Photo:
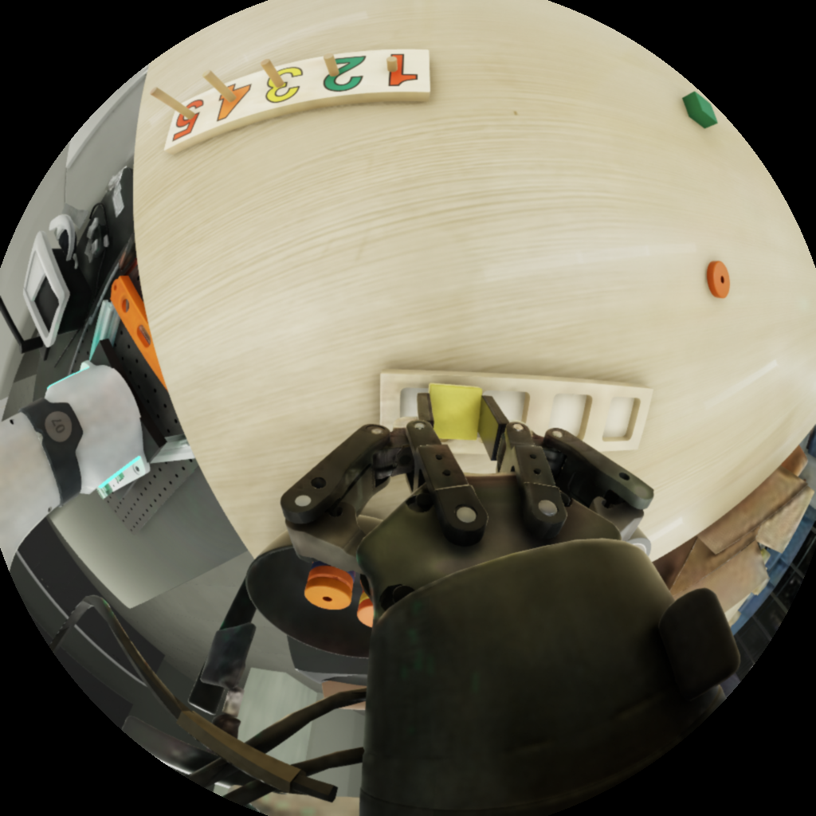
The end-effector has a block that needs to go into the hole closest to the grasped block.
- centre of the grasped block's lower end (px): (451, 410)
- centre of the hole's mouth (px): (425, 415)
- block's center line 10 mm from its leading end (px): (454, 413)
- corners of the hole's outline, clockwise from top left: (400, 387), (454, 389), (449, 442), (398, 441)
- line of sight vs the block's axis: 14.2°
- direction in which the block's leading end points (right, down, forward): [-0.02, -0.17, 0.98]
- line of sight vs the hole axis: 20.7°
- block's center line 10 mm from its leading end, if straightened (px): (453, 415)
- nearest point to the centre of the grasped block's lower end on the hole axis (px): (426, 419)
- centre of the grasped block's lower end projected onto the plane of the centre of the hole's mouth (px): (450, 406)
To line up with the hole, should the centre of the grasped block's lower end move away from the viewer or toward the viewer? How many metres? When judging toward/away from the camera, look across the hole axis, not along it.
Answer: 0.0017 m away
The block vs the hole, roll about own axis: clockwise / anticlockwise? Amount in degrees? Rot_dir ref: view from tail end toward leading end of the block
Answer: 2.2° clockwise
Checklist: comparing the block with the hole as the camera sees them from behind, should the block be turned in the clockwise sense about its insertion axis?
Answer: No
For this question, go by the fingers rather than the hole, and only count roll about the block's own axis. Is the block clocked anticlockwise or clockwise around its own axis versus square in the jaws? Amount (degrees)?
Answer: 2.4° clockwise
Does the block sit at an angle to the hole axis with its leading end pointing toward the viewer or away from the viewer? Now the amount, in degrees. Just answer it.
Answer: 8.2° away
